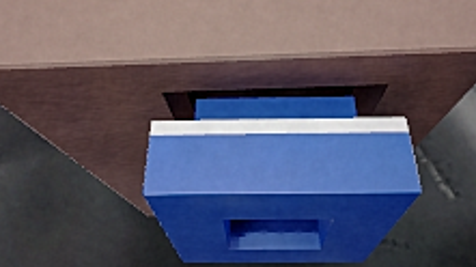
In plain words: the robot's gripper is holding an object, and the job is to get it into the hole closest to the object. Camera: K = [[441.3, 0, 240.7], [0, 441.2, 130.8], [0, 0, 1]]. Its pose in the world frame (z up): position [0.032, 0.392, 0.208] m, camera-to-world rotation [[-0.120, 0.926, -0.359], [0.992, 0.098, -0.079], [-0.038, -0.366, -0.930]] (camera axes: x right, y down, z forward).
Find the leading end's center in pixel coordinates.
(272, 135)

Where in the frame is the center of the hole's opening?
(272, 130)

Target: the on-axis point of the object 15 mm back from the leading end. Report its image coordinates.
(274, 198)

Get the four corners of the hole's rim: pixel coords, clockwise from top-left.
(161, 92), (389, 84), (348, 156), (194, 160)

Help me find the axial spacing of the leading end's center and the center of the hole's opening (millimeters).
4

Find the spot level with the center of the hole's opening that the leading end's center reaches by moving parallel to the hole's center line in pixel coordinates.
(271, 118)

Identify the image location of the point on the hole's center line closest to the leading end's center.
(273, 146)

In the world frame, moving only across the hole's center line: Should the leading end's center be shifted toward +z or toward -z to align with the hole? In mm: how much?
7 mm -z

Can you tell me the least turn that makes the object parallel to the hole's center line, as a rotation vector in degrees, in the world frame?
[-1, 9, 1]

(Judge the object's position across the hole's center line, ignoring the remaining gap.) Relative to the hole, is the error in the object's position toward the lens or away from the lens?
Toward the lens

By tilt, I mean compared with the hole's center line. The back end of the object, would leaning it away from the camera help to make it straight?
Yes

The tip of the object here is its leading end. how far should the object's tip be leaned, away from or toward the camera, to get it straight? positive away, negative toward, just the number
-9°
